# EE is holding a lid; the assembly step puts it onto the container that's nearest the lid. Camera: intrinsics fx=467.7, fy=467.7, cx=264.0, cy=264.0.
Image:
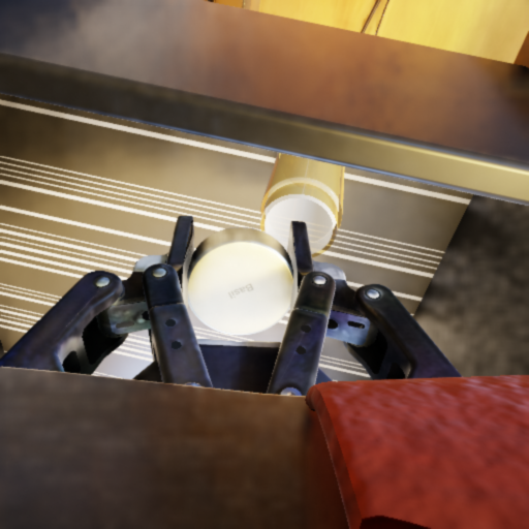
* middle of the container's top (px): (300, 216)
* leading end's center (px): (240, 274)
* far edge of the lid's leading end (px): (233, 318)
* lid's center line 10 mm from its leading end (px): (240, 286)
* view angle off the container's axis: 32°
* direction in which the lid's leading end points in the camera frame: [-0.05, -0.46, 0.89]
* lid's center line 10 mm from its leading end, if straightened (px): (235, 290)
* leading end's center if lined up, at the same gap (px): (287, 290)
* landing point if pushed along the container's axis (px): (263, 203)
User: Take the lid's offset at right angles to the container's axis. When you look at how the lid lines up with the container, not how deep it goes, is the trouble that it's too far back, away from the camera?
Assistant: No
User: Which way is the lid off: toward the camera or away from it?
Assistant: Toward the camera, 2.4 mm.
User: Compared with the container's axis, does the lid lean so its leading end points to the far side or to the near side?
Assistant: far side
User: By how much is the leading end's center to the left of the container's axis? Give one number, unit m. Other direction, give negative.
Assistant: +0.0207
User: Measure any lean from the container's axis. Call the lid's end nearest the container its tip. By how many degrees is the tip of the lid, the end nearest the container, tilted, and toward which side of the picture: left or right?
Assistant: 10° to the left
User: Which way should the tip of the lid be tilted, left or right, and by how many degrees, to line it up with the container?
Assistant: Right, 10 degrees
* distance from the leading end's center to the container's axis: 0.0208 m
